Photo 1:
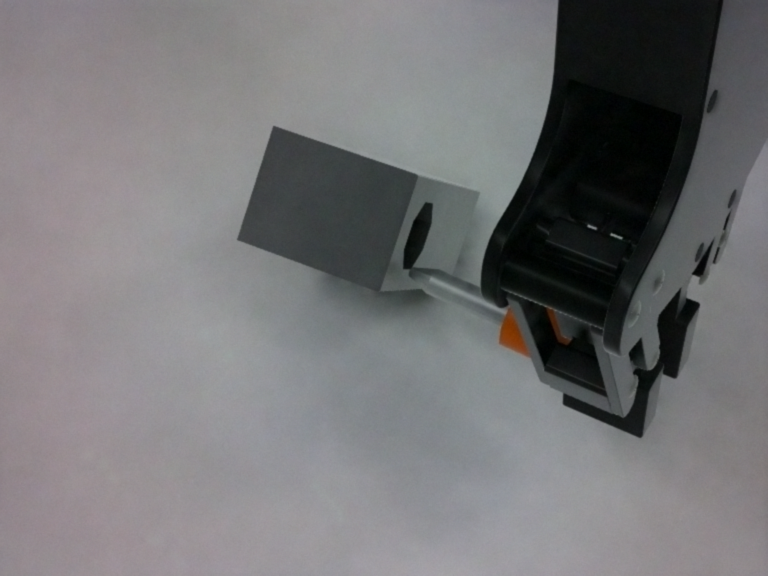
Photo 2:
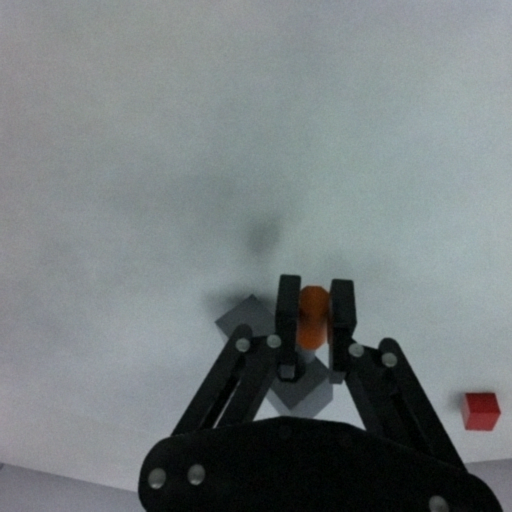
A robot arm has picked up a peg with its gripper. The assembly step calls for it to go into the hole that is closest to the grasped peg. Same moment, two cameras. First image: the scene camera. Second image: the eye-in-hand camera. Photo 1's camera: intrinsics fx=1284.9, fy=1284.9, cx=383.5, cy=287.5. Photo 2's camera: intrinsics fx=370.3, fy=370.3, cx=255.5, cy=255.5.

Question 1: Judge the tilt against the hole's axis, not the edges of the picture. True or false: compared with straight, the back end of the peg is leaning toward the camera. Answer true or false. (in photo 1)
true
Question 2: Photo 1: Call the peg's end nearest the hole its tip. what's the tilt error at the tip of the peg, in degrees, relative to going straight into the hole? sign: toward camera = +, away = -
-3°
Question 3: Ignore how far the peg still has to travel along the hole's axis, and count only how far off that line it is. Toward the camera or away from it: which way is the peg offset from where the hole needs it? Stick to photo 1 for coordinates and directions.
Toward
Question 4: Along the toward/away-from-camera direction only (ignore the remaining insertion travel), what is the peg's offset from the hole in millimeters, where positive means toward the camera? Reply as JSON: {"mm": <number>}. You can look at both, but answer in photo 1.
{"mm": 4.5}
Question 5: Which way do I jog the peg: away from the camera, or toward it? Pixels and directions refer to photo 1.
away
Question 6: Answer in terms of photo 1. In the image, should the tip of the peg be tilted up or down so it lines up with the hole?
down
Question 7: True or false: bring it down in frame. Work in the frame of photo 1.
False
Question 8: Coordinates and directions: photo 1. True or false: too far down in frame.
True
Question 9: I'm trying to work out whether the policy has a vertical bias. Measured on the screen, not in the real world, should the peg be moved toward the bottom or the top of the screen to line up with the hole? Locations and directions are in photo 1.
Top
